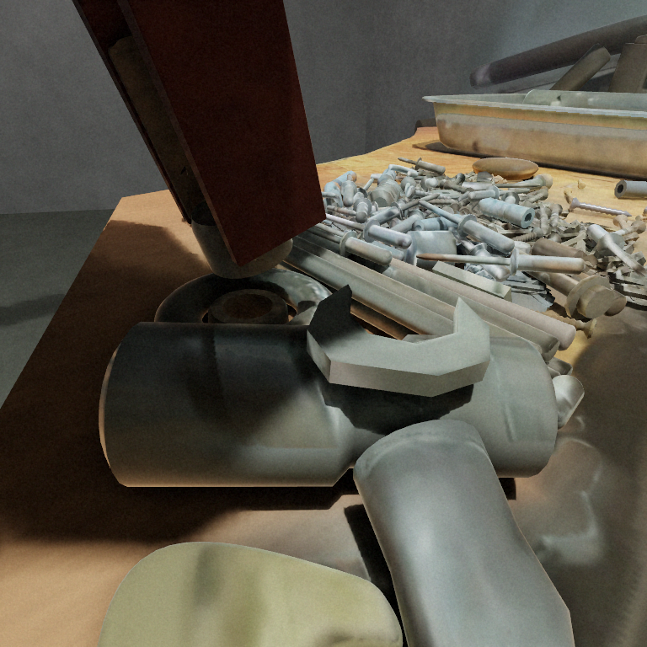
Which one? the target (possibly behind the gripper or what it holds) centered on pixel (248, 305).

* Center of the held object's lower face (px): [251, 252]
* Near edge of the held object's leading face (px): [255, 275]
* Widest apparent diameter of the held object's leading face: 87 px
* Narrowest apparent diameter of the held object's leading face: 43 px
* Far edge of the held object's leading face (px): [247, 232]
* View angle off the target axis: 61°
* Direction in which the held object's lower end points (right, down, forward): [0.20, 0.72, 0.67]
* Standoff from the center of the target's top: 15.3 mm
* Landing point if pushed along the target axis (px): [255, 303]
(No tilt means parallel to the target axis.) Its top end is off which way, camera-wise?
Toward the camera.
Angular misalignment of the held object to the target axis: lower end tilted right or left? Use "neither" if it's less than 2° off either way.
Right
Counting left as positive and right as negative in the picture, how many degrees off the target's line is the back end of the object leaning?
15°
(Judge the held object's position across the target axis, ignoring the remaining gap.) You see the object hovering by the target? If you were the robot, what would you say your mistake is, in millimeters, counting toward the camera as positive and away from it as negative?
-1.2 mm
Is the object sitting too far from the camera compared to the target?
Yes
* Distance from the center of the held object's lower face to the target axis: 2.3 mm
